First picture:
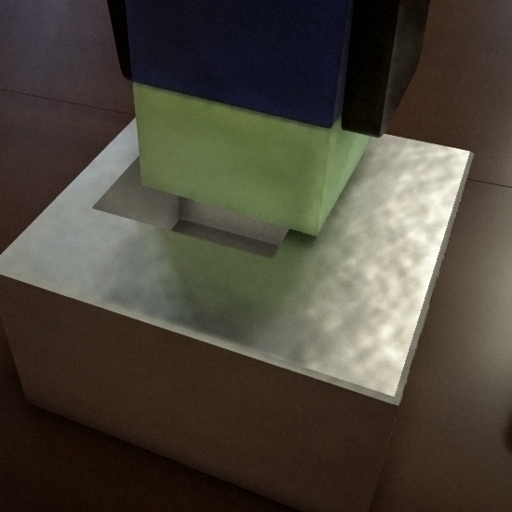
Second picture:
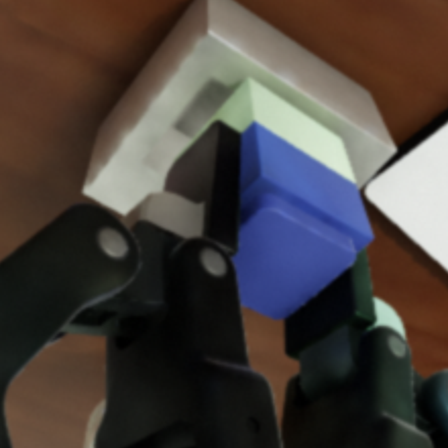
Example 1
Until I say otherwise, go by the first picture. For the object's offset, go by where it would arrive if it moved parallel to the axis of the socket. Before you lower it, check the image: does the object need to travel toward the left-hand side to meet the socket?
Yes
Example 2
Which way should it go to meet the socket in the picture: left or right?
Left
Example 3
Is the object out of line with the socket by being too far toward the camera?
No
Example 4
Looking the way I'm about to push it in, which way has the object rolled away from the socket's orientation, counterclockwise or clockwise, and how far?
Clockwise, 2°.
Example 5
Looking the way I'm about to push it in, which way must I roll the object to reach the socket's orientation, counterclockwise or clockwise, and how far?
Counterclockwise, 2°.
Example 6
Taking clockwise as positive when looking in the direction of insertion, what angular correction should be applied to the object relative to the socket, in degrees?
-2°
